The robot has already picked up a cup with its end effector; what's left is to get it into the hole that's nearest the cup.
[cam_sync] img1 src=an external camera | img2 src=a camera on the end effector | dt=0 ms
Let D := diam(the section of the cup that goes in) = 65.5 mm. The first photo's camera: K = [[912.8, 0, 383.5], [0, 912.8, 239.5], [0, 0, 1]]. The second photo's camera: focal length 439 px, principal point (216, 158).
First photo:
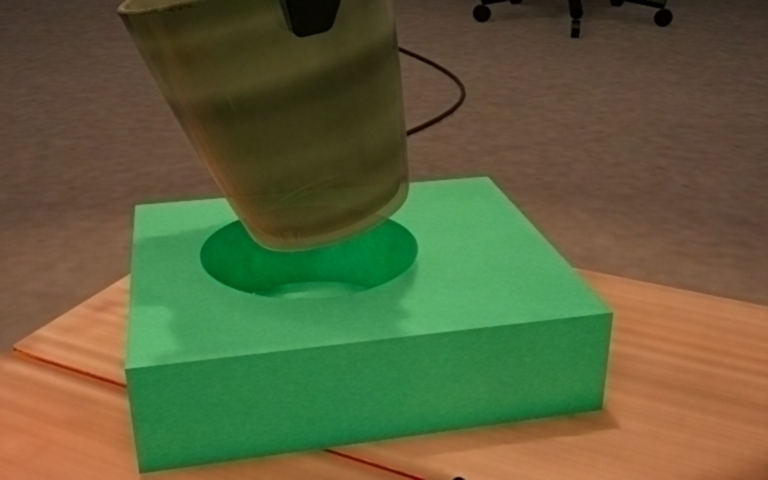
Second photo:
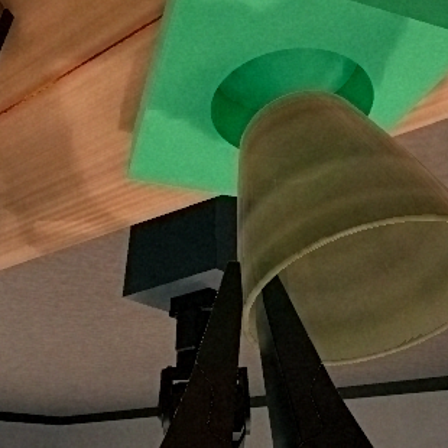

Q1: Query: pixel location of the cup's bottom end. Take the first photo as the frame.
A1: (331, 213)

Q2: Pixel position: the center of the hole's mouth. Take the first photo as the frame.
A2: (309, 247)

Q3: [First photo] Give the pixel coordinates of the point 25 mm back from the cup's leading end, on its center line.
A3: (308, 144)

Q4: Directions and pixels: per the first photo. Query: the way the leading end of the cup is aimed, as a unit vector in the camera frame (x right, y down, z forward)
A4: [0.27, 0.87, 0.41]

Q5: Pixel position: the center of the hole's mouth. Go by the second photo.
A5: (290, 110)

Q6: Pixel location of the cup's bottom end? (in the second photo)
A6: (298, 139)

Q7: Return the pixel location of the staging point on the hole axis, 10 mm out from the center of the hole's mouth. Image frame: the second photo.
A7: (292, 128)

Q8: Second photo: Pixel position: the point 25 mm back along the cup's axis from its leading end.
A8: (315, 178)

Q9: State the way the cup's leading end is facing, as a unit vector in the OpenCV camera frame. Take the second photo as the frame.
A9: [-0.13, -0.65, 0.75]

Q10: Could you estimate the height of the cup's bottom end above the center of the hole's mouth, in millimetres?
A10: 8.1

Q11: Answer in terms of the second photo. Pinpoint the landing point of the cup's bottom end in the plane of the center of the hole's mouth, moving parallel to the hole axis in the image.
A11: (296, 125)

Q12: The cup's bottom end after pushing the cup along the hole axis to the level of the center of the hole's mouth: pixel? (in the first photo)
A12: (332, 236)

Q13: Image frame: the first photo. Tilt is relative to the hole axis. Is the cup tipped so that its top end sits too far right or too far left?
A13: left

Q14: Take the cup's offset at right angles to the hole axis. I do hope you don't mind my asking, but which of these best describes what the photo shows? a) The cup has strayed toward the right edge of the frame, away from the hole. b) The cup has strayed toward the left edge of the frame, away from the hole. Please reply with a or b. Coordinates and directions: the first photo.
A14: a

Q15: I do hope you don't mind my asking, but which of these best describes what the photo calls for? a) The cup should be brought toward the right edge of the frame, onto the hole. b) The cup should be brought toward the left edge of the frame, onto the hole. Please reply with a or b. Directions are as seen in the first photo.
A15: b

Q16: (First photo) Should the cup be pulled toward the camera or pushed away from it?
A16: pulled

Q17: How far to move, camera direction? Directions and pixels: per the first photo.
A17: 8.2 mm toward the camera.

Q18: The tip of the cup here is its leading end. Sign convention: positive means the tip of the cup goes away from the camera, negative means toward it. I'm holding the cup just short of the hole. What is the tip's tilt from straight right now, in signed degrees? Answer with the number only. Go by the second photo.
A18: 12

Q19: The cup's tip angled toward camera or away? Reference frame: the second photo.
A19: away
